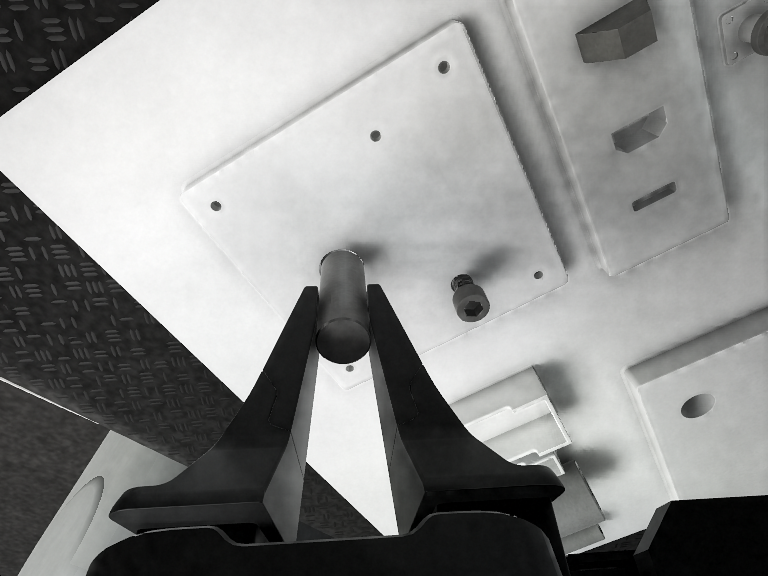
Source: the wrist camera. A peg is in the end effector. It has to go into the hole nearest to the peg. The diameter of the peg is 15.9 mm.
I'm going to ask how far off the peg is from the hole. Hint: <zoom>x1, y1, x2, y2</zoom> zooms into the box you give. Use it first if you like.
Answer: <zoom>220, 110, 450, 340</zoom>
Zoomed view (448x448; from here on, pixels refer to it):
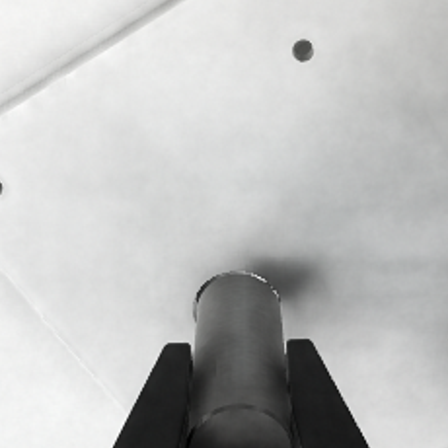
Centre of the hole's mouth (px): (237, 310)
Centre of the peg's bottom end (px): (239, 311)
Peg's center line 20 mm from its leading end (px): (239, 359)
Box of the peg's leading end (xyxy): [197, 272, 280, 348]
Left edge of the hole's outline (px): (193, 311)
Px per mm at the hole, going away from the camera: 4.3
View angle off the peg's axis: 24.9 degrees
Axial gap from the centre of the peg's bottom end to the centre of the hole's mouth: 6.6 mm
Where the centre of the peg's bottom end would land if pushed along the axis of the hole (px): (238, 294)
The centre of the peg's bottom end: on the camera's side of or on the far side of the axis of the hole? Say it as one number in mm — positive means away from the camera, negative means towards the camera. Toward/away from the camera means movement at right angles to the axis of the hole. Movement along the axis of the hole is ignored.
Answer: -3.6
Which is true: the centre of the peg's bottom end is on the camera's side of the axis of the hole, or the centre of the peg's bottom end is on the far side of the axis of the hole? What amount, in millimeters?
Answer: 3.6 mm to the camera's side
